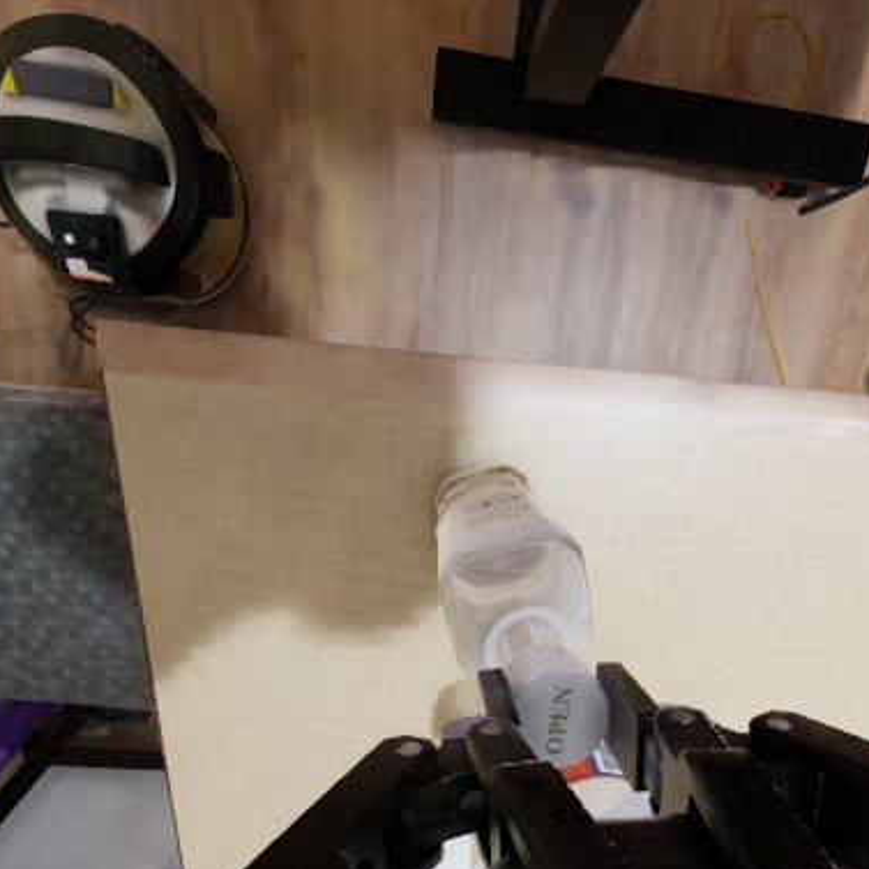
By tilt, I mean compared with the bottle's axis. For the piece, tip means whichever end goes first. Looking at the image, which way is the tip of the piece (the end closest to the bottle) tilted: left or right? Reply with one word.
left
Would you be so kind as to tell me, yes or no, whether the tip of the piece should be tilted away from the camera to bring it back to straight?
No
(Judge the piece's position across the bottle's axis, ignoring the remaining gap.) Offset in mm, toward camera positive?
-2.7 mm
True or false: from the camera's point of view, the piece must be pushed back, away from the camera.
False
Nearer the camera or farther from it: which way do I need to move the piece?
Nearer the camera.
